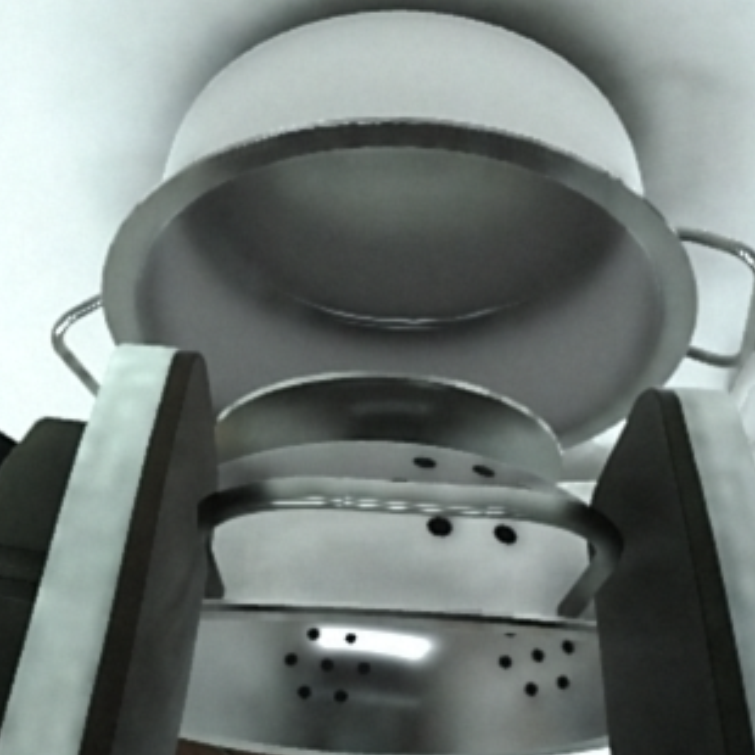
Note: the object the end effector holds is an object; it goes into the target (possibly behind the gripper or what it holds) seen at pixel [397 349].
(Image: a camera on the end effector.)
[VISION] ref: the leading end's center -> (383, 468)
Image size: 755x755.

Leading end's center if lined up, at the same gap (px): (393, 456)
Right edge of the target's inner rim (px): (659, 356)
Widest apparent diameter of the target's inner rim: 535 px
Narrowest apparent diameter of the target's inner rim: 316 px
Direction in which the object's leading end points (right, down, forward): [0.05, -0.75, 0.66]
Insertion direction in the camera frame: [0.05, -0.76, 0.64]
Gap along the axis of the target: 20 mm
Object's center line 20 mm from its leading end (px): (378, 586)
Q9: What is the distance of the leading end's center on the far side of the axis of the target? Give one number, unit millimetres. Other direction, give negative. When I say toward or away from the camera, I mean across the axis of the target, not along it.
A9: 5
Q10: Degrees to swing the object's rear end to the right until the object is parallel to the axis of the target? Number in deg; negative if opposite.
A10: 0
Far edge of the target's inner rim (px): (391, 467)
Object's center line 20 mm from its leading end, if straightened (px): (378, 587)
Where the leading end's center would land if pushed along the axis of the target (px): (388, 363)
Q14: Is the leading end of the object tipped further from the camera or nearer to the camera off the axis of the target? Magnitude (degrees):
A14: Further, 1°
